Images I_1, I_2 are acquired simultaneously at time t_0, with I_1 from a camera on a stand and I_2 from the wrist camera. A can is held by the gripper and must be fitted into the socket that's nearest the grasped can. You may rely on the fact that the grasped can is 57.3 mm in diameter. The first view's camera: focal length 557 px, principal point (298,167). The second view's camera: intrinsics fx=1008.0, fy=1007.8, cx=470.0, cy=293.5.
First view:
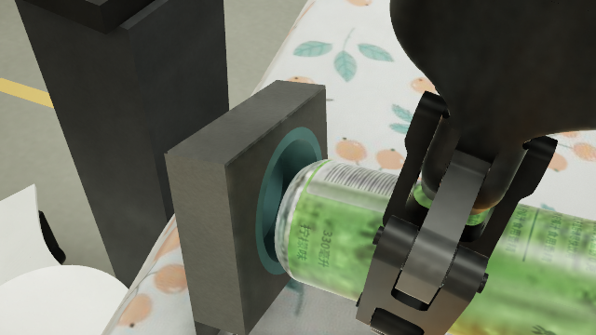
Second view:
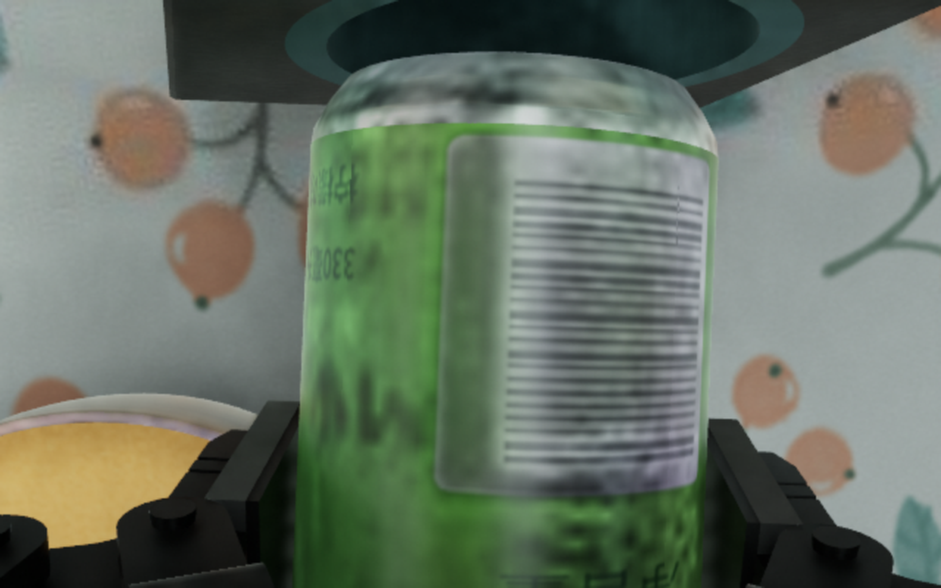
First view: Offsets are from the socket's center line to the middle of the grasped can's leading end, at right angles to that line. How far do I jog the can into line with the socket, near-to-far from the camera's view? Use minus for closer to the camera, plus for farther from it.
-2.1 mm

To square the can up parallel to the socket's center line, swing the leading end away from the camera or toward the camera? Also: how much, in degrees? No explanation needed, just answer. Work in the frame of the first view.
Toward, 1 deg

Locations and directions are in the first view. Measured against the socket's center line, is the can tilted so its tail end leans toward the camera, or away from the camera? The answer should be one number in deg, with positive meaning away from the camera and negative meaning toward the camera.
-1

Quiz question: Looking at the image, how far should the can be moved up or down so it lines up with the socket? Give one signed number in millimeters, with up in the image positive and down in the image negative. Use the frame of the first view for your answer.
+5.9 mm

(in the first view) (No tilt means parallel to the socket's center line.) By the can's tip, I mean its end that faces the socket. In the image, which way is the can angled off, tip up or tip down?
Tip up

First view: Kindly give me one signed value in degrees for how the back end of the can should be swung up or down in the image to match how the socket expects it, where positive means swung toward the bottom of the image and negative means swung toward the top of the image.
-3°
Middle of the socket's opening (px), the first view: (293,200)
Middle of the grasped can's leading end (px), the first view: (301,215)
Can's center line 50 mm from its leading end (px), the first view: (403,245)
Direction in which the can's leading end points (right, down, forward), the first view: [-0.87, -0.21, 0.43]
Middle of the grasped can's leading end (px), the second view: (515,93)
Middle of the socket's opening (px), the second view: (539,50)
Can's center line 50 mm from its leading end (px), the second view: (501,441)
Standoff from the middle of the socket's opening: 4.6 mm
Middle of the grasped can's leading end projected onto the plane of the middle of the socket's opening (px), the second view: (514,61)
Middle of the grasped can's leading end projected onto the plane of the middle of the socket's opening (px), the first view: (292,213)
